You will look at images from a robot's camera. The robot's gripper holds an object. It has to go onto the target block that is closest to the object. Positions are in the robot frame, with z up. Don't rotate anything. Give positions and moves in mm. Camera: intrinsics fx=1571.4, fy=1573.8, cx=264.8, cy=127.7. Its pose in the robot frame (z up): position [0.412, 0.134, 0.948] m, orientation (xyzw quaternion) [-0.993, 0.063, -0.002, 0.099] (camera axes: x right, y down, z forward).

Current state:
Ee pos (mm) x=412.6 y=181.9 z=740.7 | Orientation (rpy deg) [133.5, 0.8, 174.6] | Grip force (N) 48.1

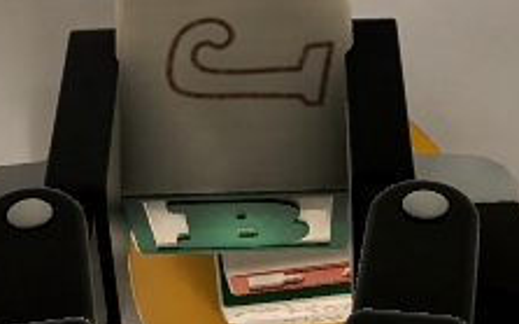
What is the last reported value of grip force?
48.1 N
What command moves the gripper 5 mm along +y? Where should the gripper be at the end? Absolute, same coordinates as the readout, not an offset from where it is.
x=412.6 y=186.9 z=740.7
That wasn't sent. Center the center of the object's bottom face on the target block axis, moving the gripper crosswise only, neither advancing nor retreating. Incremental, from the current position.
x=10.2 y=-1.6 z=0.0
